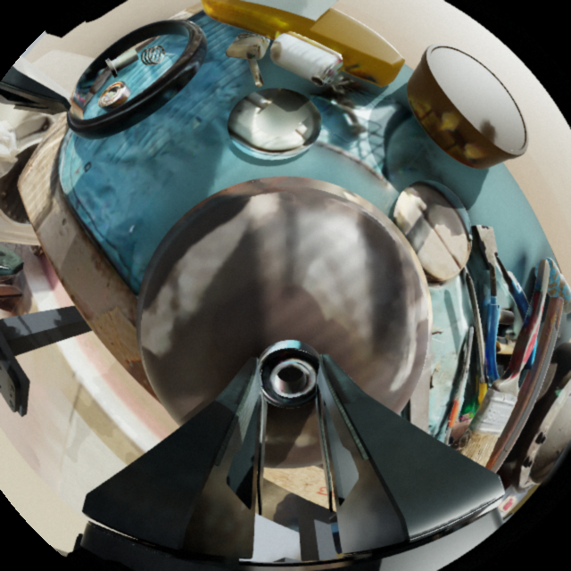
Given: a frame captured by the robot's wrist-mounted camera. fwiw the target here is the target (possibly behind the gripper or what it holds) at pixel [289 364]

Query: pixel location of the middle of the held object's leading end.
(289, 370)

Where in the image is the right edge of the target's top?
(373, 354)

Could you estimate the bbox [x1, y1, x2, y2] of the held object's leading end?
[256, 339, 322, 397]

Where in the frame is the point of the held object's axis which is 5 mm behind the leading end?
(290, 375)

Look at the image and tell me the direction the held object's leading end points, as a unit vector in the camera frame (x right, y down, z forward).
[-0.01, -0.14, 0.99]

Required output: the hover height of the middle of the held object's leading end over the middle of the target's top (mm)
3.6

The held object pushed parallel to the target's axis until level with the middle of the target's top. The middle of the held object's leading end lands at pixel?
(289, 366)

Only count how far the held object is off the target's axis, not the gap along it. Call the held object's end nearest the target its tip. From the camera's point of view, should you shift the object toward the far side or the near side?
The near side

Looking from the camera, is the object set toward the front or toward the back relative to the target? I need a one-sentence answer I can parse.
It is set toward the back.

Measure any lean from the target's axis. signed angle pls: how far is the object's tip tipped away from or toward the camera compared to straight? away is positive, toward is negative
-5°
